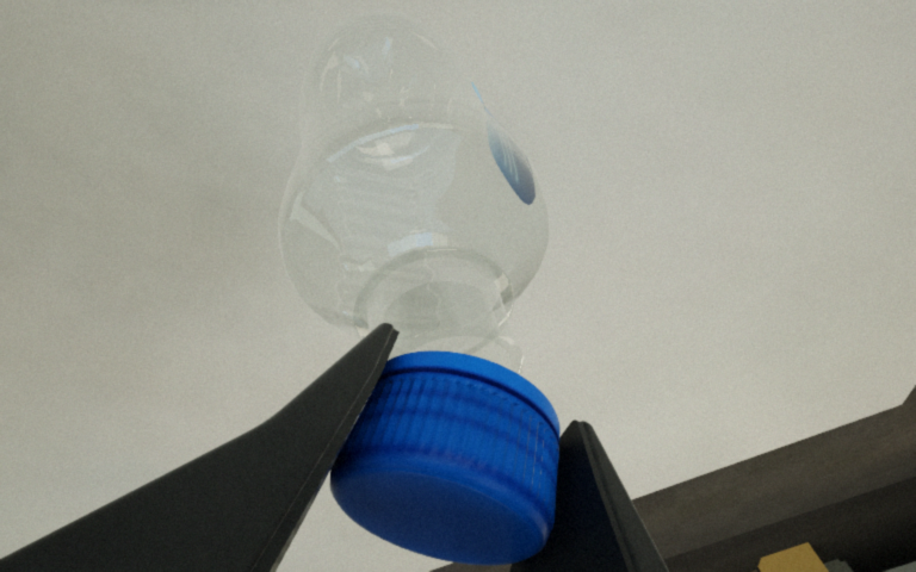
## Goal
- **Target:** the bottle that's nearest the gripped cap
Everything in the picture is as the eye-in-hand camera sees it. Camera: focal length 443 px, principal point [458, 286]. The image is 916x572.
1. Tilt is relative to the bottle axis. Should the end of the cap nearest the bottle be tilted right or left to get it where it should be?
left
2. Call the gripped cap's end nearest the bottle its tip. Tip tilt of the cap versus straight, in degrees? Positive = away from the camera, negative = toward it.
+4°
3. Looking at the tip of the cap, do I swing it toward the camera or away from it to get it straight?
Toward
